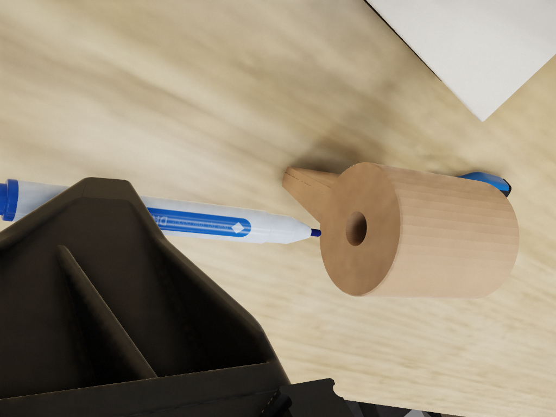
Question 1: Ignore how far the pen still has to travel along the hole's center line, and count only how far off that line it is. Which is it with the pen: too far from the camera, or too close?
Too far from the camera, 3.3 mm.

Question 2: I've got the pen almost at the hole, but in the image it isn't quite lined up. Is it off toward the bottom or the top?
bottom

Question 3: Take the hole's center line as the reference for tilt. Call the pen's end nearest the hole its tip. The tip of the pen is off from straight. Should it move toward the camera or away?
toward

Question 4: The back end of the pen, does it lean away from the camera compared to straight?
No
